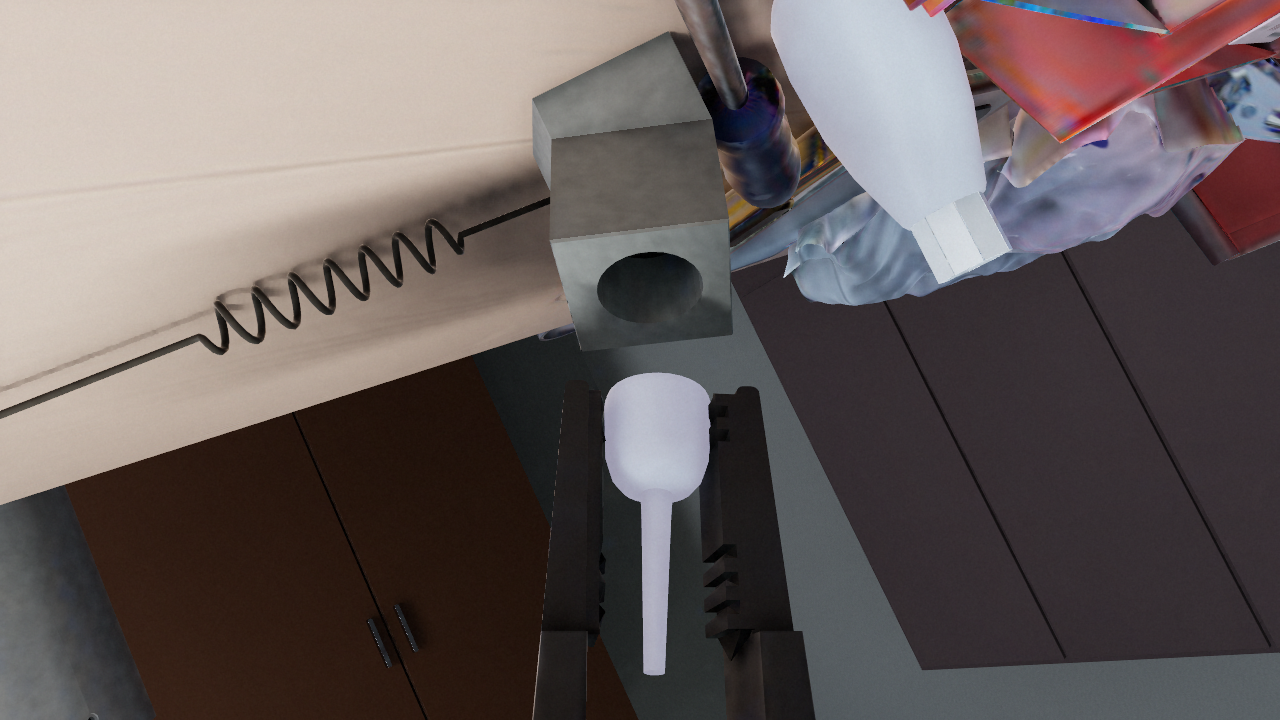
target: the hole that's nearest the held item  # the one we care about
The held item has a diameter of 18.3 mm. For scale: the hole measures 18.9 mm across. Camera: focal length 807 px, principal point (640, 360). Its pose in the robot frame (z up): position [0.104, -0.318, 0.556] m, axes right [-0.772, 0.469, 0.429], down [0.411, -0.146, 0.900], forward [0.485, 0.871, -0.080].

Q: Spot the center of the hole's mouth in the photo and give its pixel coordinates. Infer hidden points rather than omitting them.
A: (650, 289)
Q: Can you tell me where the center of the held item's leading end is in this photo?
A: (657, 400)
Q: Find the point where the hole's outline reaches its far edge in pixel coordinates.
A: (652, 323)
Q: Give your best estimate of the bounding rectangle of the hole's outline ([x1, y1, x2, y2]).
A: [596, 251, 703, 323]
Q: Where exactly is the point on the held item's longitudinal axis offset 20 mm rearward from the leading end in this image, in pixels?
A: (656, 508)
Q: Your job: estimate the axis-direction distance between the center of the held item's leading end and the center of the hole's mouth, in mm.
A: 18
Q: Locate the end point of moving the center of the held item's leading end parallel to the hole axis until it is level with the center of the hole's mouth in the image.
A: (651, 318)
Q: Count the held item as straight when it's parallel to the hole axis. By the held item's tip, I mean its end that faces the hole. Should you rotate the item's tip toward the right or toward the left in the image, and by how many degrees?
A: Toward the left, 4°
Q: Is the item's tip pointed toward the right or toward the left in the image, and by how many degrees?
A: Toward the right, 4°
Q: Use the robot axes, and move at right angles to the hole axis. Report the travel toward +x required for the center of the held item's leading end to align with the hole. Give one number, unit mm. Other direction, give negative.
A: -5
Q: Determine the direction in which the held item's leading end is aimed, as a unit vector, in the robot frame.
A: [-0.08, 0.63, -0.78]
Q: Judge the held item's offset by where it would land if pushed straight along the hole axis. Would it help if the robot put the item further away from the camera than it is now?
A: No
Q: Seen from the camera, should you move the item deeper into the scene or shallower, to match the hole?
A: Shallower
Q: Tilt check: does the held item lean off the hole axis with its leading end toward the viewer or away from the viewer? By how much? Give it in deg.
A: 2 degrees toward
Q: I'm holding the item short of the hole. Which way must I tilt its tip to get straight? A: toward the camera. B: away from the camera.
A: B
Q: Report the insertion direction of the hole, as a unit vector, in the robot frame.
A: [0.00, 0.61, -0.79]
